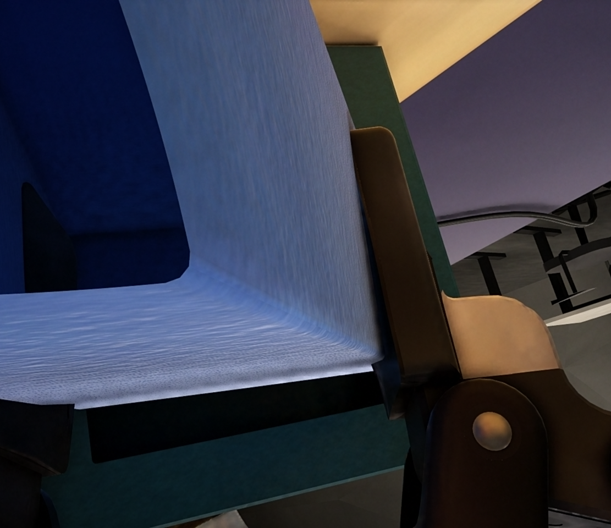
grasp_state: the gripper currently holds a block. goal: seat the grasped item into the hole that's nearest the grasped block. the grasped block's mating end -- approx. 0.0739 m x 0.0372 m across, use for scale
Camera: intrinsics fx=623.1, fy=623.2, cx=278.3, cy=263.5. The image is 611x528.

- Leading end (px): (243, 303)
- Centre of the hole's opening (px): (251, 343)
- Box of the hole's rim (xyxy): [70, 248, 416, 464]
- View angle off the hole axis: 19 degrees
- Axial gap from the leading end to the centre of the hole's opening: 8.2 mm
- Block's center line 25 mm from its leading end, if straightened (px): (272, 264)
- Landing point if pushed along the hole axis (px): (236, 313)

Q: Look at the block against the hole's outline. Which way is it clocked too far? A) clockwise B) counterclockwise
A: A

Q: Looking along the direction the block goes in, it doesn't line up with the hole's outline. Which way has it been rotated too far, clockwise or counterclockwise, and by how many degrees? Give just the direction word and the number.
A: clockwise 3

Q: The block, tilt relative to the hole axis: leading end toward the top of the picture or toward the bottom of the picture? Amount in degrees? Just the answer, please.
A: 7 degrees up

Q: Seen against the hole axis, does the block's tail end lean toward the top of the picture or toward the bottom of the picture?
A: Down

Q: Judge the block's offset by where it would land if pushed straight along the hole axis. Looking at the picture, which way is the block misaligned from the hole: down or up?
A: Up

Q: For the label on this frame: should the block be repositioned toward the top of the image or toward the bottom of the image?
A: Bottom

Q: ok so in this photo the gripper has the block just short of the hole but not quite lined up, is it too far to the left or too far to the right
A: too far to the left

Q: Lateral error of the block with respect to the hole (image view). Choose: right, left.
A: Left

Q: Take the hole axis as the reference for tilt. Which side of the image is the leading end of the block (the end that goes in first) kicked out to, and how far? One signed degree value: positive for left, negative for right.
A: -4°

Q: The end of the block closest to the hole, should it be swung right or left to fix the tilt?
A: It should be swung left.
